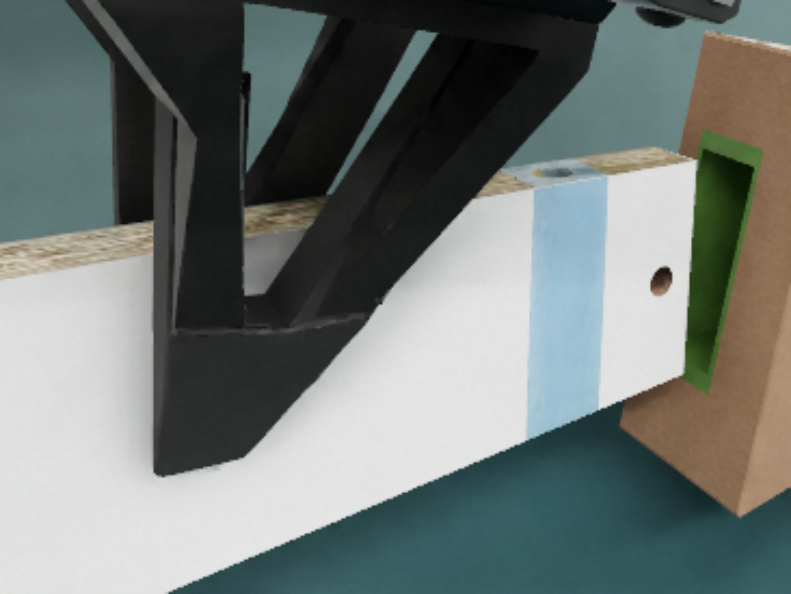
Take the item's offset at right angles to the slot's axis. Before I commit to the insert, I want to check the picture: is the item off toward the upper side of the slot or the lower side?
It's off toward the upper side in the picture.
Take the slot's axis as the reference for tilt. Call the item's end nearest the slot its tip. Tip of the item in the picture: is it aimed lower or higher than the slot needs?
higher
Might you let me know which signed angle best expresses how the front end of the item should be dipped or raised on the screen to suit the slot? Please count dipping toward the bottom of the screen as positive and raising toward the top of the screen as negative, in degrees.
+5°
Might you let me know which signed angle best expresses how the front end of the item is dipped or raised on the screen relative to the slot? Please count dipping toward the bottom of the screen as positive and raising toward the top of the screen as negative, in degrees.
-5°
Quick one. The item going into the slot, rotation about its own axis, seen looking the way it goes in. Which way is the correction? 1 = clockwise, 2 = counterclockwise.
1
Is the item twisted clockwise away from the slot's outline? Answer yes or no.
No
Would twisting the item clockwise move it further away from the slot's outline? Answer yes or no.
No
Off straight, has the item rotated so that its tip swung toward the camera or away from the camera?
Toward the camera
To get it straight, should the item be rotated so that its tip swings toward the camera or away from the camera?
Away from the camera
